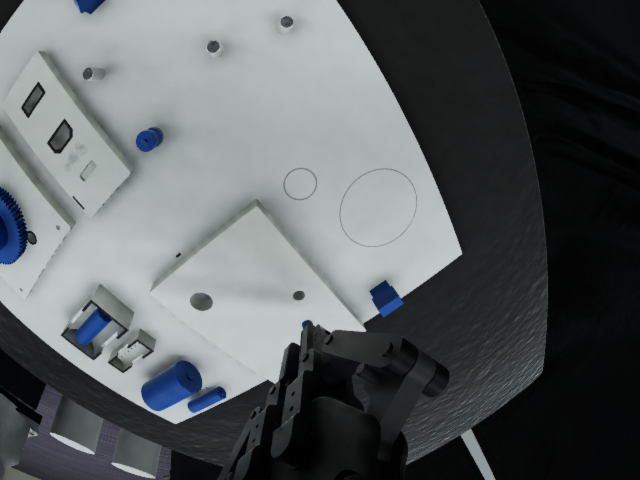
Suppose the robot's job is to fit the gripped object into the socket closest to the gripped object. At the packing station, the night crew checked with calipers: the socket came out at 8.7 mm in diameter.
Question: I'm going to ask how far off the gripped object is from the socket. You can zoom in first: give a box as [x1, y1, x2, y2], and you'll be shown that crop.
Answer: [260, 260, 360, 360]
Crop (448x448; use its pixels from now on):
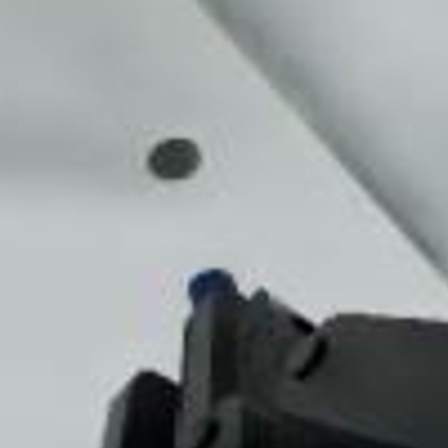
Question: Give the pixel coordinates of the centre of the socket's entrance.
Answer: [175, 160]
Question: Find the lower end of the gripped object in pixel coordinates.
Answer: [210, 284]
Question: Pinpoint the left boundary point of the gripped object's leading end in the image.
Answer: [186, 291]
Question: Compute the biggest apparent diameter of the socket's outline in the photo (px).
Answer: 54
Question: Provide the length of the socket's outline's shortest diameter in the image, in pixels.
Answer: 41
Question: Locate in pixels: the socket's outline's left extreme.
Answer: [148, 167]
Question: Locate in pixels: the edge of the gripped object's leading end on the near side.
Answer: [206, 268]
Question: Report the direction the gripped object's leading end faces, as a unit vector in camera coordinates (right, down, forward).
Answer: [-0.23, -0.47, 0.85]
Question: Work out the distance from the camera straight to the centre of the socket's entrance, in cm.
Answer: 21.9 cm
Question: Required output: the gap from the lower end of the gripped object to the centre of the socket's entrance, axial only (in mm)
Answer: 20.0
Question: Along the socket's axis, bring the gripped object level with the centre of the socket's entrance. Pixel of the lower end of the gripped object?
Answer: [188, 203]
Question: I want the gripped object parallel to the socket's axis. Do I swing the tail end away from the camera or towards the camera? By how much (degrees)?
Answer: Can't tell exactly from this view: probably between 31° towards and 4° away. A closer look or another angle would help.
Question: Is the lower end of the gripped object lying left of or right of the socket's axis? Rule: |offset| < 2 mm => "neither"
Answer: neither
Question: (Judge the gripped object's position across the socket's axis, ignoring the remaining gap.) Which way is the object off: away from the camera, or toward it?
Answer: away
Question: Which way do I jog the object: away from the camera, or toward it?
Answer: toward
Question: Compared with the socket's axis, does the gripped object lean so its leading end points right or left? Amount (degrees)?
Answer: Unclear from this view: somewhere between 5° left and 30° right. I'd look again from closer, or from another side.
